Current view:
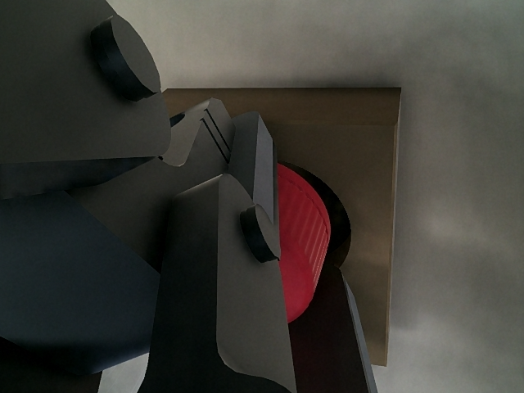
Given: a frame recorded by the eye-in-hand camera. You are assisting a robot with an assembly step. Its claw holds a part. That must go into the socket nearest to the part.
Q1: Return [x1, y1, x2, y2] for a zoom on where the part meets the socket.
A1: [50, 30, 370, 350]
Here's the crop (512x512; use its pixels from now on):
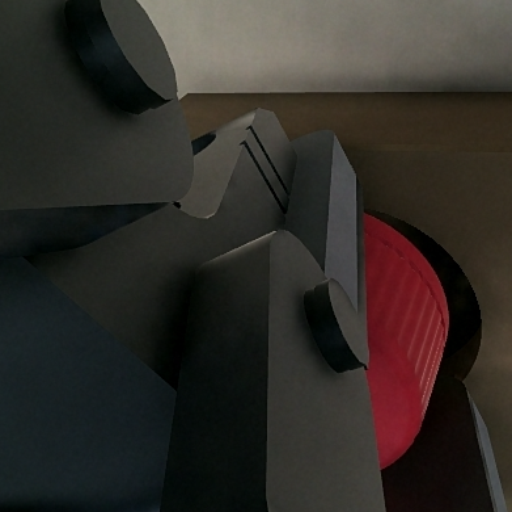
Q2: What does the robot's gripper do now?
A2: Tilt the part's rear end 3° toward the viewer, pivoting on its leading end. Shift the part 3.6 mm to the right and 3.8 mm away from the viewer. Then guide it straight in.
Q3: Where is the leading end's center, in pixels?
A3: (327, 305)
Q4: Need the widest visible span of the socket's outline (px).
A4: 254
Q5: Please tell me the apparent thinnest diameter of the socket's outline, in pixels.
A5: 198
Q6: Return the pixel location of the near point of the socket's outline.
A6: (401, 219)
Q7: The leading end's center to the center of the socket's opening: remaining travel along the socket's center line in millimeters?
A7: 4.5 mm
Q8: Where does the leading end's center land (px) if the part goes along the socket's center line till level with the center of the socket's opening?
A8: (337, 284)
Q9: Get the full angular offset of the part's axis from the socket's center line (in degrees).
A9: 3
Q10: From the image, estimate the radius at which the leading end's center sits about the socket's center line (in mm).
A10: 5.2
